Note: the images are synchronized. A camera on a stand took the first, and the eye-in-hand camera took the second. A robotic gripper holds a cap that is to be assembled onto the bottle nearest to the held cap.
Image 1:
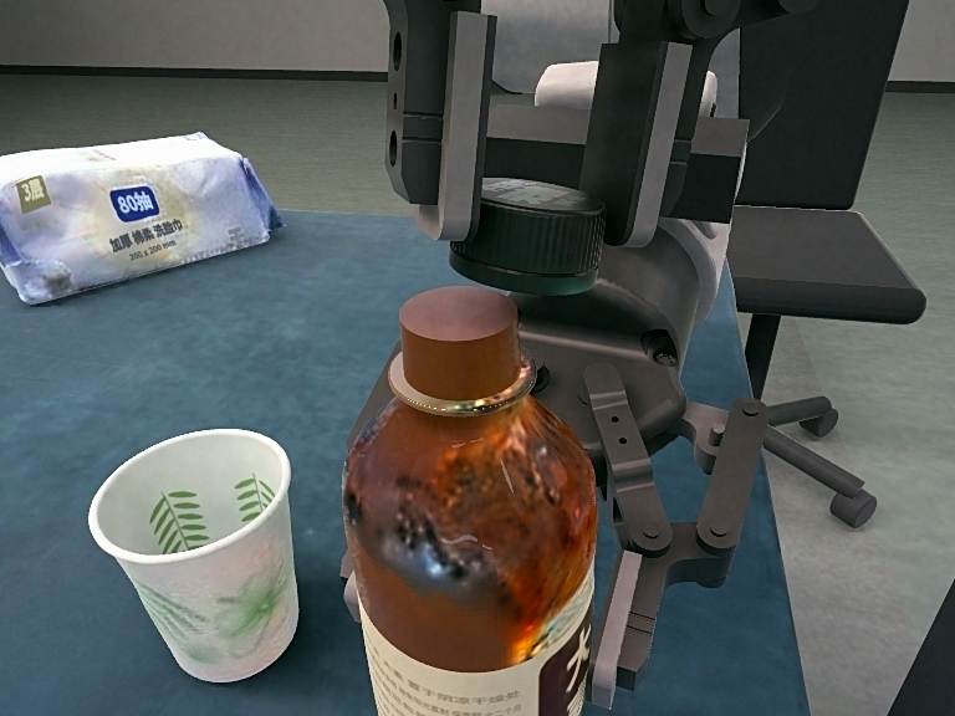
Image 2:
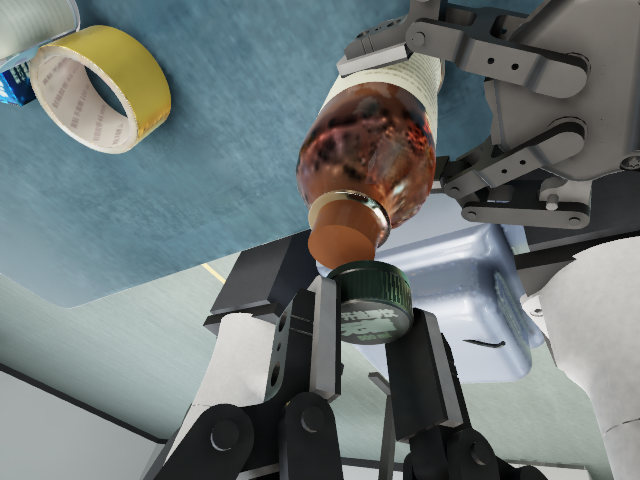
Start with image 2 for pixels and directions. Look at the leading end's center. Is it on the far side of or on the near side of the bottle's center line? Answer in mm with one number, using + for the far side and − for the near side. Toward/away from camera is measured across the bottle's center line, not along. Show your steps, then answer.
Image 2: leading end at [365, 286], bottle at [340, 250]
Image 1: leading end at [521, 269], bottle at [458, 311]
Let g be the gap along the axis, d the offset away from image 2's camera, and s the offset to the right in image 2
s ≈ 11.7 mm
In image 2 it looks 10.3 mm out along the axis: 0.75 g + 0.66 d - 0.04 s = 10.3
In image 1 it looks 8.1 mm out along the axis: 0.89 g - 0.37 d + 0.28 s = 8.1
Solving: g = 8.3 mm, d = 6.9 mm
Answer: 6.9

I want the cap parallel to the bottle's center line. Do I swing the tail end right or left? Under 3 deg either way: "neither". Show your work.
Leading end at [365, 286]
10 mm back along its center line: [366, 310]
If it were straight, that would be at [361, 309]
The difference has a component of 5.2 px right
At about 2.96 px/mm, that's 5.2 / 2.96 = 1.8 mm
Its tail end leans asin(1.8 / 10) = 10° that way, so its leading end points left
Answer: Left
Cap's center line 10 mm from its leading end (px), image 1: [529, 222]
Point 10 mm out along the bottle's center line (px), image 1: [457, 267]
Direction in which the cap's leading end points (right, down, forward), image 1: [-0.12, 0.90, 0.41]
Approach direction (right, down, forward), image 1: [0.02, 0.86, 0.52]
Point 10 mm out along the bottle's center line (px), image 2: [335, 271]
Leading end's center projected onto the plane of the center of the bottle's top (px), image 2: [369, 269]
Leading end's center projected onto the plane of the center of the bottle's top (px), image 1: [521, 305]
